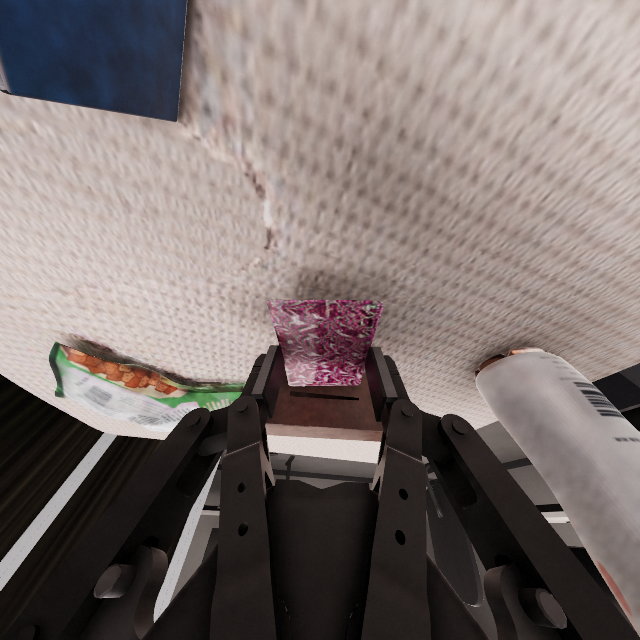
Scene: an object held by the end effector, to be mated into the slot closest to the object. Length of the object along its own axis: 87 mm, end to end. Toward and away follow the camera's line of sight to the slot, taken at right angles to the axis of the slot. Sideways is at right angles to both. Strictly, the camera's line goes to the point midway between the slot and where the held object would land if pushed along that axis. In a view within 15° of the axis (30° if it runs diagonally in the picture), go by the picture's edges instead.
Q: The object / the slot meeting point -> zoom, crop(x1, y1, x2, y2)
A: crop(250, 250, 440, 440)
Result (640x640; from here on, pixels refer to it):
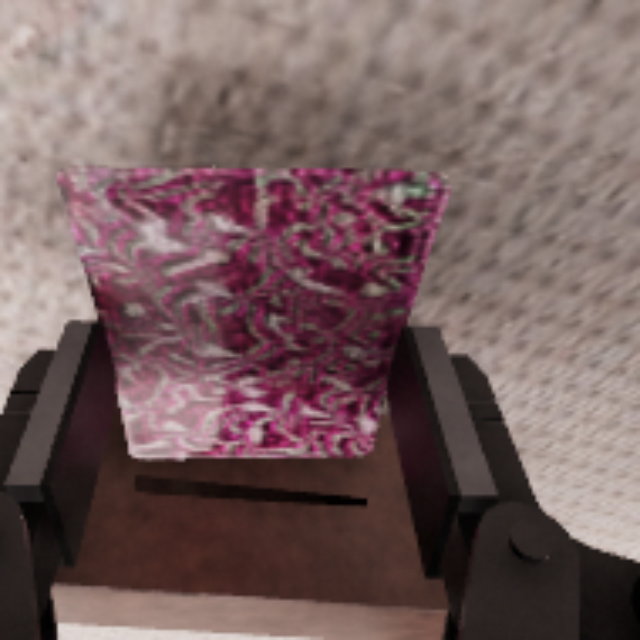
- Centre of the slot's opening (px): [253, 495]
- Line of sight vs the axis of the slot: 28°
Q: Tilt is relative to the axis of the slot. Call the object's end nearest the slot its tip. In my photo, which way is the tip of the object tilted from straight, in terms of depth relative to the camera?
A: Away from the camera
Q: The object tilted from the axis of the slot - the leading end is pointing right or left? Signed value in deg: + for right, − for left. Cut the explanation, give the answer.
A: +10
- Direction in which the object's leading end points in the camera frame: [0.02, 0.72, 0.70]
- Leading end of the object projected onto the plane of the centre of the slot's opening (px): [239, 484]
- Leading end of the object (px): [250, 457]
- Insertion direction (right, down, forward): [-0.19, 0.73, 0.66]
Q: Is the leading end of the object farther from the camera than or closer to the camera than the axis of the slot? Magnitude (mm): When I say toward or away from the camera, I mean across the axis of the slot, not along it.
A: 1 mm farther
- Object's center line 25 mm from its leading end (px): [250, 401]
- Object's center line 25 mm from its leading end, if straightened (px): [274, 398]
